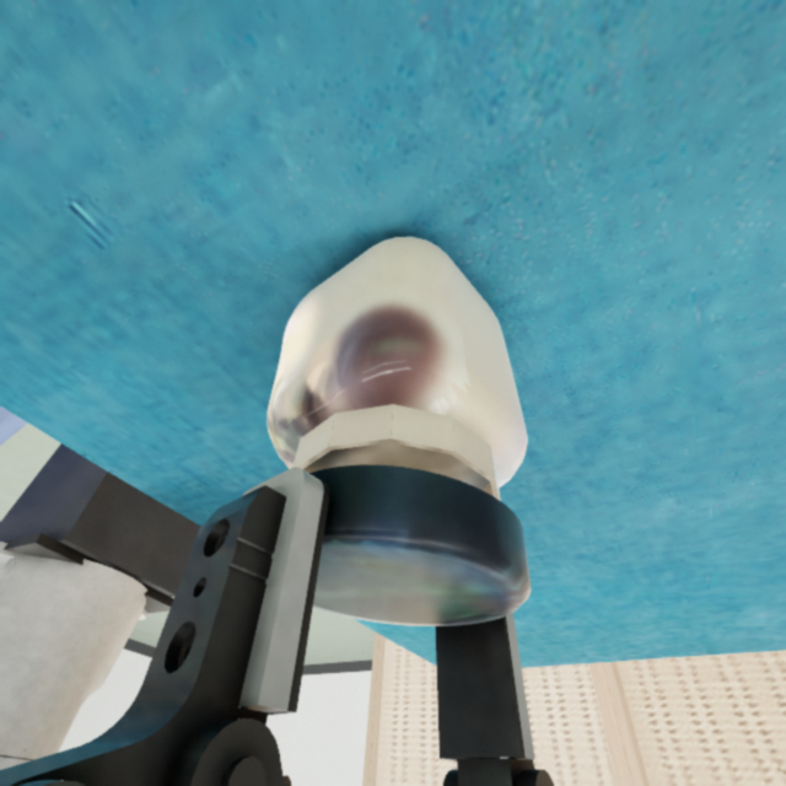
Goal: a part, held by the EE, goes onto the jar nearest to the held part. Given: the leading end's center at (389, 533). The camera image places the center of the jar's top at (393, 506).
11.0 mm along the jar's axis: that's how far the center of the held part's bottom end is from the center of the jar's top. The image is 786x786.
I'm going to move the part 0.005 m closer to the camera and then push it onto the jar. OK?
No. That move goes the wrong way. Tilt the part's rear end 3° right and 4° closer to the camera, pivoting on its leading end. Move the part 0.005 m farther from the camera. Then slide it straight on.
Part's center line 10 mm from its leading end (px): (385, 573)
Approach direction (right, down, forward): [0.06, -0.71, 0.71]
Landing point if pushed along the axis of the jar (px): (392, 496)
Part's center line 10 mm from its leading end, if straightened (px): (387, 572)
